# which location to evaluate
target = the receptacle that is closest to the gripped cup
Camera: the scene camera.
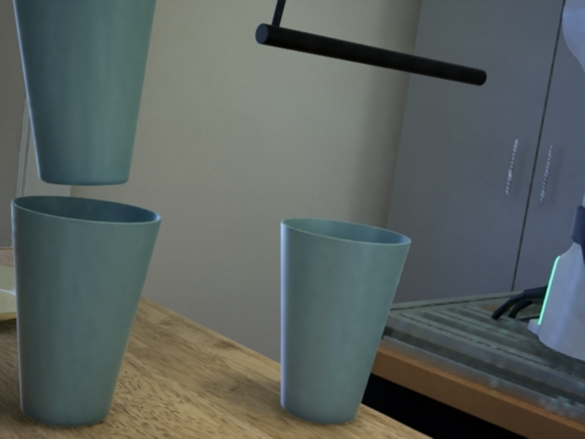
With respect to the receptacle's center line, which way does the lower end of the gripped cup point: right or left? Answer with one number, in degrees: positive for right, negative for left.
6

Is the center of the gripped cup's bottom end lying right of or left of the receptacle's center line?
left

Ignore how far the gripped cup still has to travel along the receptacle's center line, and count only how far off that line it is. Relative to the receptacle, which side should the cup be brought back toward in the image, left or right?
Right

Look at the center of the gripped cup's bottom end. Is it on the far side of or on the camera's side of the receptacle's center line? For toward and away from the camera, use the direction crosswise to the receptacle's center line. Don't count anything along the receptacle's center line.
far side

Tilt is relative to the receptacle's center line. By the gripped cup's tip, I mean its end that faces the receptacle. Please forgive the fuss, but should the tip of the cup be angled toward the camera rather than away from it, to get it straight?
No

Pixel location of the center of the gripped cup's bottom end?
[84, 182]

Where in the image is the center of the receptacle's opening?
[88, 208]

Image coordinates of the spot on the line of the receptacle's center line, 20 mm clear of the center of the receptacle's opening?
[91, 175]

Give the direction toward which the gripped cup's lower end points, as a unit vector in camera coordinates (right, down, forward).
[-0.03, 0.99, 0.12]

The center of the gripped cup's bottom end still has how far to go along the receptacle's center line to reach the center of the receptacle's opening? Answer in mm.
13 mm

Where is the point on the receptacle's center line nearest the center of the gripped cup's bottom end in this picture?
[90, 186]

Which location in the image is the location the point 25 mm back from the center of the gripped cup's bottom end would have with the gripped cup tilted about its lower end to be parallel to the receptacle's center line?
[88, 141]

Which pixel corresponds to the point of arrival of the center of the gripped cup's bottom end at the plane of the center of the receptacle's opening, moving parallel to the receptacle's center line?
[81, 204]

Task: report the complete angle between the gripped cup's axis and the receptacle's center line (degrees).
6
